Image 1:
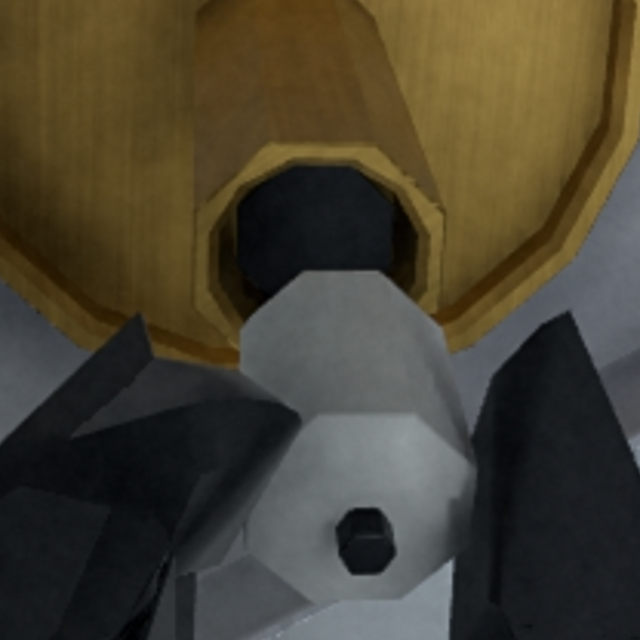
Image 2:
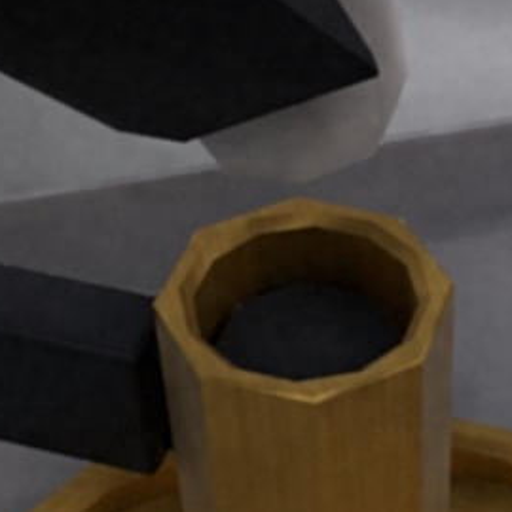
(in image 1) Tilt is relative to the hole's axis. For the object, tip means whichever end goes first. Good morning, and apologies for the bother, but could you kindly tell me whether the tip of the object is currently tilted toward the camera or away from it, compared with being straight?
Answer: Toward
